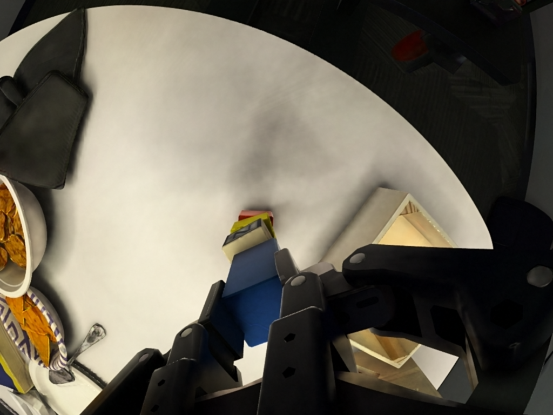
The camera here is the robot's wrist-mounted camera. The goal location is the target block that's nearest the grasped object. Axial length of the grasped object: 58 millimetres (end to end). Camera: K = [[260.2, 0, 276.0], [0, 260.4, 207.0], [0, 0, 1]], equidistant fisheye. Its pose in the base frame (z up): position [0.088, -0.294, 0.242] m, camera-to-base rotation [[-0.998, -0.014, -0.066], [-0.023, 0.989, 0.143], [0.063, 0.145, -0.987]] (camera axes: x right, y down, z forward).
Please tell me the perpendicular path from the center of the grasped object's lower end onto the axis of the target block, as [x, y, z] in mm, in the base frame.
[7.0, -5.6, 0.0]

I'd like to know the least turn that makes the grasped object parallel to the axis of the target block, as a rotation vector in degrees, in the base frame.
[0, 0, 0]

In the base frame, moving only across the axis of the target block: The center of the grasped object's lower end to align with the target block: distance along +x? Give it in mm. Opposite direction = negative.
7

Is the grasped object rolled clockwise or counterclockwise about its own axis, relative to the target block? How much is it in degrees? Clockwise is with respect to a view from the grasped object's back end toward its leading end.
Clockwise, 4°

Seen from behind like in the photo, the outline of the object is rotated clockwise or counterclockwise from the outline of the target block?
clockwise

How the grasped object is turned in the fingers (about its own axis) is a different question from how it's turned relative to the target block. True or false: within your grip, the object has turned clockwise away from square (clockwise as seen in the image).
True

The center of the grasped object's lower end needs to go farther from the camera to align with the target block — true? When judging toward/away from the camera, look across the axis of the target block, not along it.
No

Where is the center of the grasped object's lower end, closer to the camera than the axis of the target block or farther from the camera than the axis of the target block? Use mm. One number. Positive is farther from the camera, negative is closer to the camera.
6

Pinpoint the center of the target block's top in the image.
(252, 256)

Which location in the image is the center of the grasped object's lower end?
(263, 266)

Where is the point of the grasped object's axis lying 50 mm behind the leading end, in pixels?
(264, 305)

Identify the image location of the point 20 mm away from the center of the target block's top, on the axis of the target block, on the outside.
(251, 268)

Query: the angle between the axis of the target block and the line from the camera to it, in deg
19°

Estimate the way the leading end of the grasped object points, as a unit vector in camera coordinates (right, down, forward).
[-0.06, -0.14, 0.99]

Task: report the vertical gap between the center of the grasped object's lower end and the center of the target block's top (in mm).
1 mm

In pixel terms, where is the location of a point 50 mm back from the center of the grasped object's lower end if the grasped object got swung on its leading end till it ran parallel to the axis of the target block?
(265, 305)

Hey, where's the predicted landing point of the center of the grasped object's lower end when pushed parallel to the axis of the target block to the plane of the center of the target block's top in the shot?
(263, 265)
